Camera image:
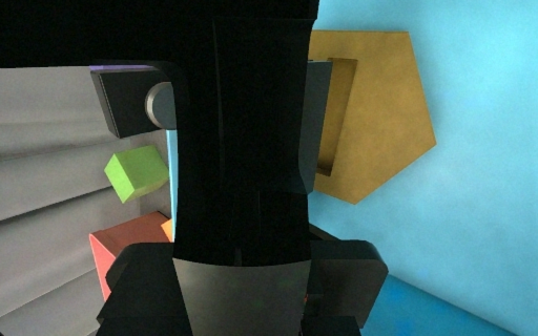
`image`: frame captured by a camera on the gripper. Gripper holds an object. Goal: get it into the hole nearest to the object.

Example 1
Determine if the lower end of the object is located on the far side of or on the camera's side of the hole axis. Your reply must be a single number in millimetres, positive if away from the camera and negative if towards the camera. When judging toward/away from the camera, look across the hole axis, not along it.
-0.4
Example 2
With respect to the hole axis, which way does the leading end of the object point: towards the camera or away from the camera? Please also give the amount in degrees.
Towards, 12°
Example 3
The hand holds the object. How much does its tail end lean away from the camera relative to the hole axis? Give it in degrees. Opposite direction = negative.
+12
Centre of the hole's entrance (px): (329, 121)
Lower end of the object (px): (311, 132)
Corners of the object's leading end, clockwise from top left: (308, 59), (333, 61), (313, 191), (295, 182)
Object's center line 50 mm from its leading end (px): (254, 155)
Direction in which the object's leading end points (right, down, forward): [0.69, -0.33, 0.65]
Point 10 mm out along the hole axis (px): (324, 123)
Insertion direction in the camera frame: [0.53, -0.29, 0.79]
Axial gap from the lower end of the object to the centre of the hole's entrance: 39.3 mm
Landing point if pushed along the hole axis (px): (330, 124)
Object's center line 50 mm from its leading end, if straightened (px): (270, 150)
